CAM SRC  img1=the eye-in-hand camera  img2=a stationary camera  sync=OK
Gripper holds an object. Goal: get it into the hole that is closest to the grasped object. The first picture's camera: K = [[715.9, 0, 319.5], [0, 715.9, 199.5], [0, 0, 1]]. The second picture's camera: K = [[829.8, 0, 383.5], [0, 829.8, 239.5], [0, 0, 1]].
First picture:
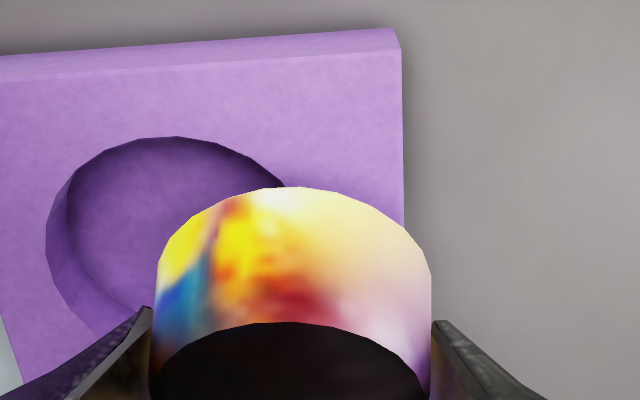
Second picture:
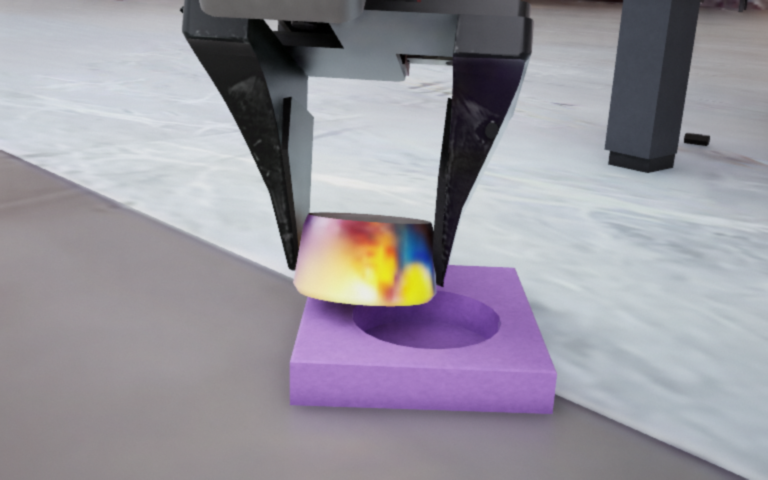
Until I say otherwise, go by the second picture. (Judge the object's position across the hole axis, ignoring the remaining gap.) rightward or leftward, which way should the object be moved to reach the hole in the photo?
rightward
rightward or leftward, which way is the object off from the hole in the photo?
leftward
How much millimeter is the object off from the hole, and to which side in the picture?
24.6 mm to the left
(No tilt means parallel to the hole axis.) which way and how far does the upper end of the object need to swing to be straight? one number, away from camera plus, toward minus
-13°
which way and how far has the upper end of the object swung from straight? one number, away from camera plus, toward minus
+13°
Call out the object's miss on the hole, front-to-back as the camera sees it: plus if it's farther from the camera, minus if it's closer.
+2.0 mm
